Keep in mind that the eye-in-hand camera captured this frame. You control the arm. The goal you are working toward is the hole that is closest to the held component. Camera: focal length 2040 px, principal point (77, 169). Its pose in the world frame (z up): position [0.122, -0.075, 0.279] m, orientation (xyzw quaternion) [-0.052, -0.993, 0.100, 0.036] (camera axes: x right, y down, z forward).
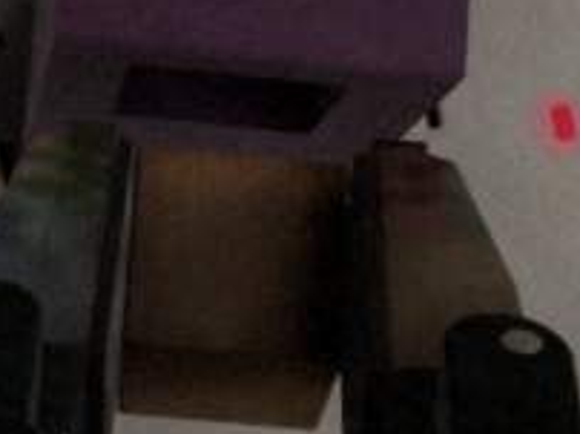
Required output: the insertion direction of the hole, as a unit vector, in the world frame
[-0.20, -0.98, 0.00]
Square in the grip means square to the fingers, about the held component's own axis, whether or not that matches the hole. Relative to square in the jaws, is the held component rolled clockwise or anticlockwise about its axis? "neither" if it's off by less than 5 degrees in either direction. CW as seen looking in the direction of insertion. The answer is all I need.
neither
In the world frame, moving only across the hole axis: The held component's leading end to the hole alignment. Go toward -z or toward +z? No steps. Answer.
-z
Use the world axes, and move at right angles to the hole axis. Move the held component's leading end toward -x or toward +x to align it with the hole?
+x
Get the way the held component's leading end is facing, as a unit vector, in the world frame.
[-0.21, -0.95, -0.23]
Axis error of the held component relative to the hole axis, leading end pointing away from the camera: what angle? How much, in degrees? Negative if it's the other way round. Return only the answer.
13
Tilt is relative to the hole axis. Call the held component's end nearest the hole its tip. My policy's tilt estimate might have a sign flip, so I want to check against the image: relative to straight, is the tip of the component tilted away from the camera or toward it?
The tip is tilted away from the camera.
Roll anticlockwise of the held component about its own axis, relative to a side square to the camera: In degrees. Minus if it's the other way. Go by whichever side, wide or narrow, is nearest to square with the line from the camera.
-3
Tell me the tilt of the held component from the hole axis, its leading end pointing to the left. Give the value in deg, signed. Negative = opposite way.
1
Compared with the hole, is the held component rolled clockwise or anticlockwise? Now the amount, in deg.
5 degrees anticlockwise
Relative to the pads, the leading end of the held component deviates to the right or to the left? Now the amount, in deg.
0 degrees
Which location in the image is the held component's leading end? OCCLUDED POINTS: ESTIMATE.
(235, 197)
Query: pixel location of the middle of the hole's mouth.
(223, 100)
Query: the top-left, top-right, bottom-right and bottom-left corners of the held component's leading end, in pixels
(137, 144), (350, 162), (325, 246), (131, 230)
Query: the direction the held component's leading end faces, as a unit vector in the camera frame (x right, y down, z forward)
[0.09, -0.90, 0.43]
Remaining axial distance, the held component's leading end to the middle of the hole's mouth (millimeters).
10 mm
